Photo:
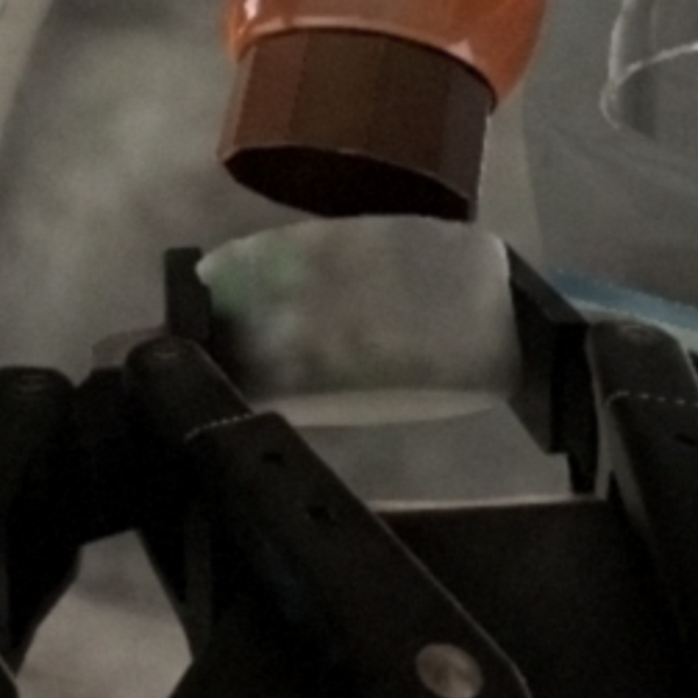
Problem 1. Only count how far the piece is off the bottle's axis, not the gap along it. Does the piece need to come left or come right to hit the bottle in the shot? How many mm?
Left, 3 mm
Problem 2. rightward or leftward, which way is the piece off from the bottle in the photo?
rightward
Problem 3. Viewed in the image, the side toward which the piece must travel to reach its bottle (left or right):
Left
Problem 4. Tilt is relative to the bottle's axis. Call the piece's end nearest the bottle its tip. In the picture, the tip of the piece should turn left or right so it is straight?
right
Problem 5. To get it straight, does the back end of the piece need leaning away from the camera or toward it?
Away from the camera
